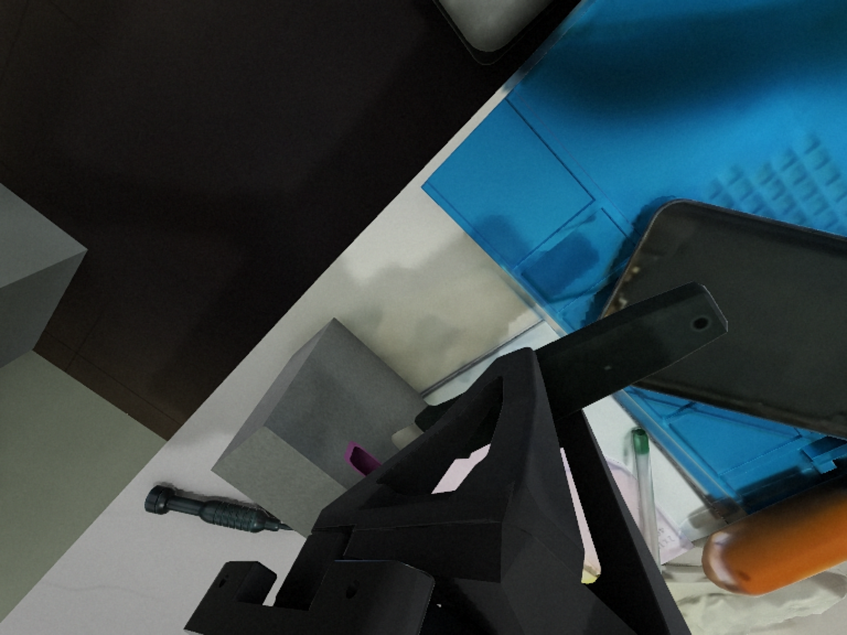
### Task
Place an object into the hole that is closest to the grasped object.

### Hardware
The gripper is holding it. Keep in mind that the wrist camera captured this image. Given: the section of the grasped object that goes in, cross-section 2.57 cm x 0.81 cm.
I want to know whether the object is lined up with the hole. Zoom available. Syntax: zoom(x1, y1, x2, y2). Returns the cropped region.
zoom(300, 220, 680, 600)
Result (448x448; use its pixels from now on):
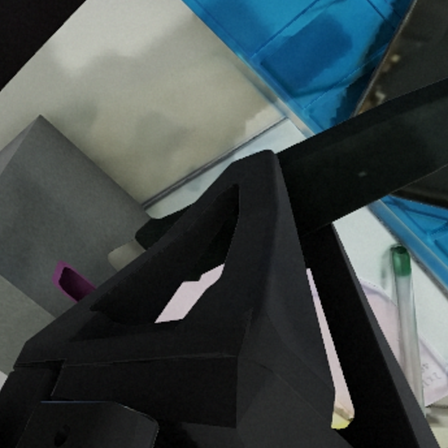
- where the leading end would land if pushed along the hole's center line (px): (92, 294)

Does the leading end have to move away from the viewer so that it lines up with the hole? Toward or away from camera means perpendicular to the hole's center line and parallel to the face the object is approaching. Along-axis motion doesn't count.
no

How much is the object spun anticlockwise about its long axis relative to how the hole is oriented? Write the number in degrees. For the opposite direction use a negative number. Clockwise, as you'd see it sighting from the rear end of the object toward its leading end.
2
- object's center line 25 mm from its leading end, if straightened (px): (176, 240)

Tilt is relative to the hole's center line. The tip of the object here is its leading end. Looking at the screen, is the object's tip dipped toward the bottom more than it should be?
No

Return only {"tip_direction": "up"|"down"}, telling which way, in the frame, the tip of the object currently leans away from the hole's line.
{"tip_direction": "up"}
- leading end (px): (122, 275)
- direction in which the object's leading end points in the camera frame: [-0.75, 0.48, 0.44]
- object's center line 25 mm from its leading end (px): (179, 247)
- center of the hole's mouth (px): (90, 297)
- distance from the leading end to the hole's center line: 2.1 mm
